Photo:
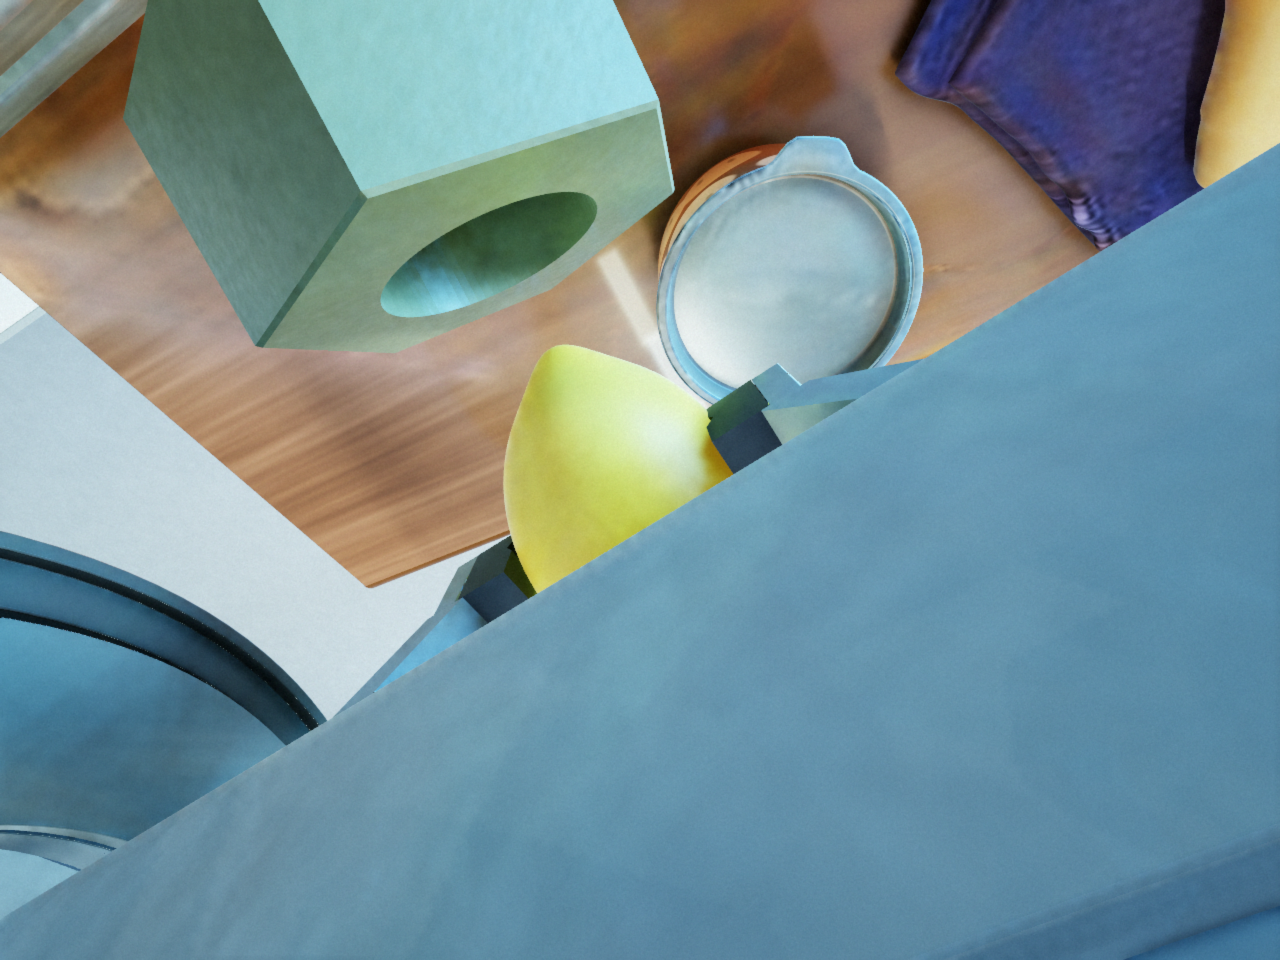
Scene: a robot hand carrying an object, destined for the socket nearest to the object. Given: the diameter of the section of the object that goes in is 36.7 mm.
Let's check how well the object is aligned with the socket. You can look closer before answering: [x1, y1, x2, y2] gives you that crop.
[270, 10, 900, 640]
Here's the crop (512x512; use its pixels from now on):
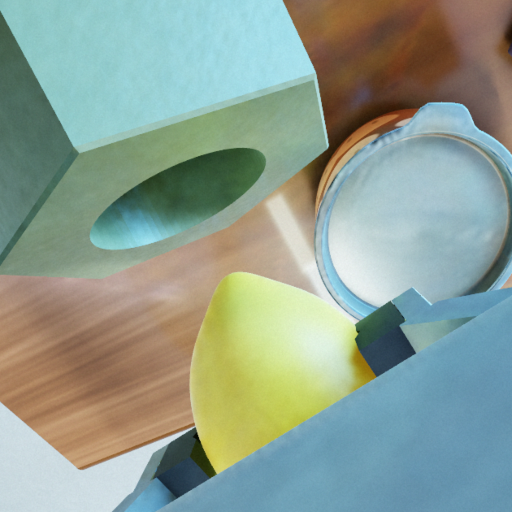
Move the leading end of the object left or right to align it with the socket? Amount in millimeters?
2.0 mm left
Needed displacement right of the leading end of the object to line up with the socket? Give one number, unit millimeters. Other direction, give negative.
-2.0
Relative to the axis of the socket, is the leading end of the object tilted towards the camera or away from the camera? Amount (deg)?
2° away
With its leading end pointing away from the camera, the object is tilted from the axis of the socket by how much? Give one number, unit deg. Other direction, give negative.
2
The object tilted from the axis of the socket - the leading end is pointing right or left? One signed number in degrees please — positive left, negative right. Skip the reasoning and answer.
-1
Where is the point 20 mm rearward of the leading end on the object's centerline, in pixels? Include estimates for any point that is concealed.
(272, 362)
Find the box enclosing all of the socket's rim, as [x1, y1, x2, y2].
[90, 147, 266, 249]
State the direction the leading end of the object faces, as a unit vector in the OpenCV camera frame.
[-0.44, -0.89, -0.08]
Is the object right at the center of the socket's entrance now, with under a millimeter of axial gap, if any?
no
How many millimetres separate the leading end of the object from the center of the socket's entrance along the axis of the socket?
16.6 mm
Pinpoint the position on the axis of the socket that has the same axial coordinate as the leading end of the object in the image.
(220, 279)
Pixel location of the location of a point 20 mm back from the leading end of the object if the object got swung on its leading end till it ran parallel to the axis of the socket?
(273, 361)
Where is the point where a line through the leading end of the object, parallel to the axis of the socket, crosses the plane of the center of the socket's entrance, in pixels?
(190, 199)
